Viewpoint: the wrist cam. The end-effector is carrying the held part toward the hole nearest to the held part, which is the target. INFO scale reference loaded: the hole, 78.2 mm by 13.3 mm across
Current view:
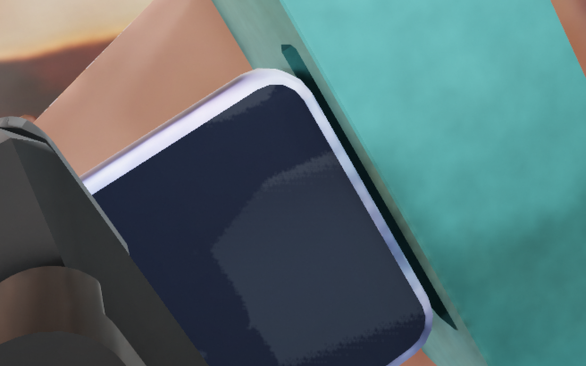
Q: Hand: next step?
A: Twist the held part 2 degrees counterclockwise, as seen from its rear end. Then slide it straight in.

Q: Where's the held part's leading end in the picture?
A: [367, 196]

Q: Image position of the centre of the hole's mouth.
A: [370, 192]

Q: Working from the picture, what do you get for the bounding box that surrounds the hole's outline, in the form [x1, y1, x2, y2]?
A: [277, 44, 460, 334]

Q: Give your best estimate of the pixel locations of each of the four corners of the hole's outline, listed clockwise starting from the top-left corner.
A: [277, 44], [293, 44], [460, 334], [433, 312]

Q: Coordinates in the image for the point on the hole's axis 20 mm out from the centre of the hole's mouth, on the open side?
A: [298, 242]

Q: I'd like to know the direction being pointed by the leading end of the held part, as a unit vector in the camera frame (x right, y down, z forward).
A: [0.83, -0.54, 0.15]

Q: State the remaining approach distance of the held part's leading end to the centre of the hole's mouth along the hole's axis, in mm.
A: 1 mm

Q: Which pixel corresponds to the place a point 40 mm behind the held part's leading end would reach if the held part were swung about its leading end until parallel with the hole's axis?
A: [219, 298]

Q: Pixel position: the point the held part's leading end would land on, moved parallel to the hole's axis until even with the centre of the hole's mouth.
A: [371, 193]
